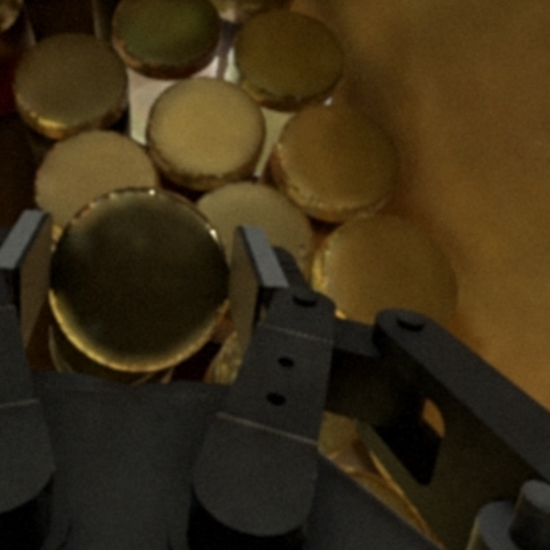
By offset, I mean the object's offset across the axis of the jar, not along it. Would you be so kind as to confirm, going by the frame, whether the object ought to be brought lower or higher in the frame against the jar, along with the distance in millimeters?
Lower, 3.0 mm
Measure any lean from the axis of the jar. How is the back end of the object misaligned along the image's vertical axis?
Tilted down
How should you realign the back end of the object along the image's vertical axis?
Tilt it up
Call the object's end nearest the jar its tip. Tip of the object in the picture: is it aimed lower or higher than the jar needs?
higher
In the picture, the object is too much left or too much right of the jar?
Too much right
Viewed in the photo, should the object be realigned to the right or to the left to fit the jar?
Left
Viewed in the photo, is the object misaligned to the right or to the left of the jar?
Right
